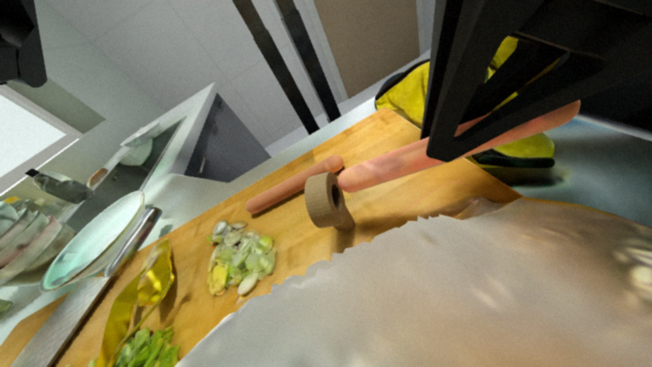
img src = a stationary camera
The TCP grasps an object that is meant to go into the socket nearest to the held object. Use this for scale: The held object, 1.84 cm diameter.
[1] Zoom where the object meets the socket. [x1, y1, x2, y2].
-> [300, 100, 430, 230]
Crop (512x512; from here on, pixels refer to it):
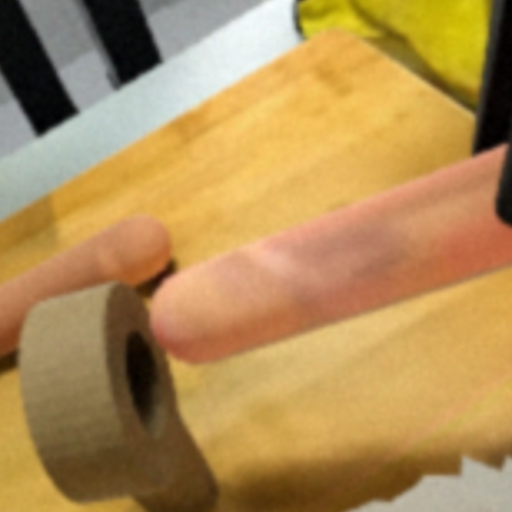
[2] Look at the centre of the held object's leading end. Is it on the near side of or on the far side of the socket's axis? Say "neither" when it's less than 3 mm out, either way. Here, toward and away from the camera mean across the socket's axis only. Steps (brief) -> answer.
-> Leading end at (154, 331), socket at (146, 383)
Gap along the axis ≈ 1.8 mm
Pushed straight in, it lands at (146, 333)
Its miss has a component of 11.4 px to the far side
Scale that way ≈ 1.52 px/mm
Offset = 11.4 / 1.52 = 7.5 mm
Final answer: far side
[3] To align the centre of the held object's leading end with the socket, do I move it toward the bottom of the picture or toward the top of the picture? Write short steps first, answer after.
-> Leading end at (154, 331), socket at (146, 383)
Gap along the axis ≈ 1.8 mm
Pushed straight in, it lands at (146, 333)
Its miss has a component of 48.2 px toward the top of the picture
Scale that way ≈ 5.3 px/mm
Offset = 48.2 / 5.3 = 9.1 mm
Final answer: down
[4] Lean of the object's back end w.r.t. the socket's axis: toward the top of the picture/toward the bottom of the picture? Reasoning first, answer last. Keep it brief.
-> Leading end at (154, 331)
50 mm back along its center line: (418, 238)
If it were straight, that would be at (426, 264)
The difference has a component of 25.8 px toward the top of the picture
At about 5.92 px/mm, that's 25.8 / 5.92 = 4.4 mm
Its back end leans asin(4.4 / 50) = 5° that way, so its leading end points toward the bottom of the picture
Final answer: up
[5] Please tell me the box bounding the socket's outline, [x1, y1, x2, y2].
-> [125, 330, 164, 437]
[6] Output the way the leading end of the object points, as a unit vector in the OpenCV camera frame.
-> [-0.85, 0.31, 0.42]
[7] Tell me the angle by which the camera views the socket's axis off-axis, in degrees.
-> 73 degrees
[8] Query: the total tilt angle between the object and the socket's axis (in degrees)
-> 8 degrees
